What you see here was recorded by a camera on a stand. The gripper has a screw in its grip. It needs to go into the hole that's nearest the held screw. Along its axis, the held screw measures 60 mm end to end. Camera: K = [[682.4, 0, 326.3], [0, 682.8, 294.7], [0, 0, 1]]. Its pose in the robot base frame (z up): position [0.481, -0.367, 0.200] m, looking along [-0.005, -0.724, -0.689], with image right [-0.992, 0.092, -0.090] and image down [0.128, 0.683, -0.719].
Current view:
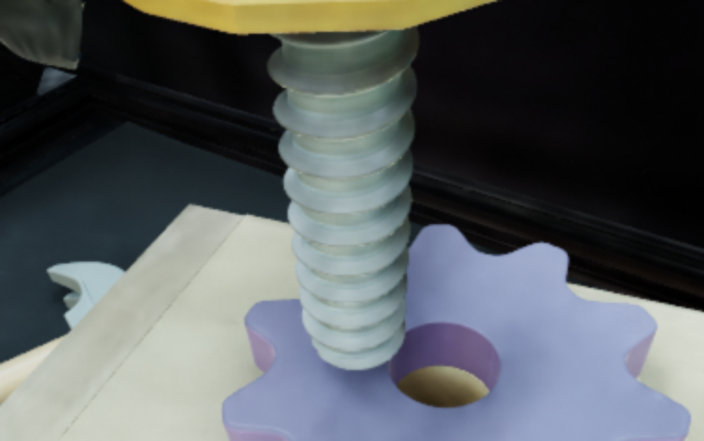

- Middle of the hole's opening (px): [443, 361]
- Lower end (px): [358, 335]
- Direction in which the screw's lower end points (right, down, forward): [0.06, 0.65, 0.76]
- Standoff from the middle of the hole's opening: 4.0 mm
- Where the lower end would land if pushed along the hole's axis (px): [360, 357]

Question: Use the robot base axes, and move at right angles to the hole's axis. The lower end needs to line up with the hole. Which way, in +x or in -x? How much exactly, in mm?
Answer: -x, 9.8 mm

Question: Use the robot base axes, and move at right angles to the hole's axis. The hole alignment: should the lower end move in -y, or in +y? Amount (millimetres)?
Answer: +y, 2.4 mm

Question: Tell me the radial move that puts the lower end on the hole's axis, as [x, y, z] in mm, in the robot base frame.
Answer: [-9.8, 2.4, 0.0]

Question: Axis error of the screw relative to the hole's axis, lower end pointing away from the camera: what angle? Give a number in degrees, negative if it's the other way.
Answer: 5.5

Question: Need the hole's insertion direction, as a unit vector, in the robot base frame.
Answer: [0.00, 0.00, -1.00]

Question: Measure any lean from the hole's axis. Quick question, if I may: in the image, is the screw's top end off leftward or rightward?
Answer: It is off 2.1° rightward.
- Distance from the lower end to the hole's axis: 10.1 mm
